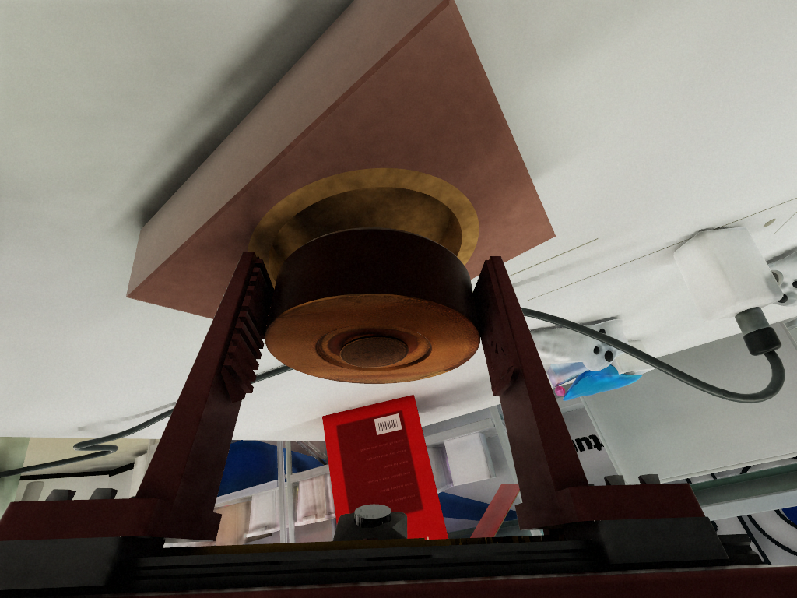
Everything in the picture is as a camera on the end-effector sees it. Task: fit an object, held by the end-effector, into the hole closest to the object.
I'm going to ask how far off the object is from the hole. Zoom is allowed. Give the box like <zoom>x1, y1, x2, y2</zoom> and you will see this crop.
<zoom>180, 90, 520, 430</zoom>
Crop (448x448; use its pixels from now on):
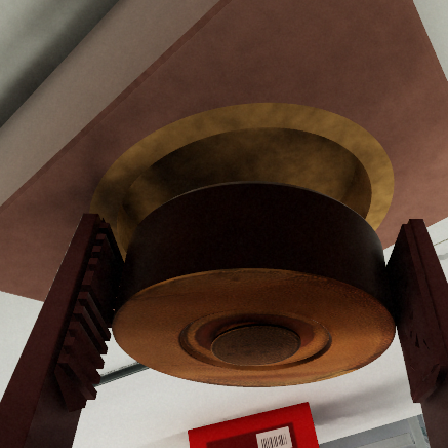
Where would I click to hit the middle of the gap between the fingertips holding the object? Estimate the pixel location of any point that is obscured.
(257, 245)
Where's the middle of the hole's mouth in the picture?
(250, 227)
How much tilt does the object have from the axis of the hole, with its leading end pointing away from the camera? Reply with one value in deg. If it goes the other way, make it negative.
3
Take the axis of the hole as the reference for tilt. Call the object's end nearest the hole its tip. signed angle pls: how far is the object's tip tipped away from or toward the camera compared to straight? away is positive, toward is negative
+3°
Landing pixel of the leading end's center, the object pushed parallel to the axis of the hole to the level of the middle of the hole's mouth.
(250, 226)
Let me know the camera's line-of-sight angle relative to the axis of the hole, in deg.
54°
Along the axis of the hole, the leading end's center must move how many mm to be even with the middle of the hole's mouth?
14.9 mm
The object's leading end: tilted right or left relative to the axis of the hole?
Right
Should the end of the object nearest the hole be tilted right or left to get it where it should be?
left
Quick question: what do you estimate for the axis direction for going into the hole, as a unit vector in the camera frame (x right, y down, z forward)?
[-0.21, -0.85, 0.48]
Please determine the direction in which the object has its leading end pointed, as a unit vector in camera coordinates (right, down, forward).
[-0.02, -0.85, 0.53]
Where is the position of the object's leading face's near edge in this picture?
(241, 177)
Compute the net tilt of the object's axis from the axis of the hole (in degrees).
11°
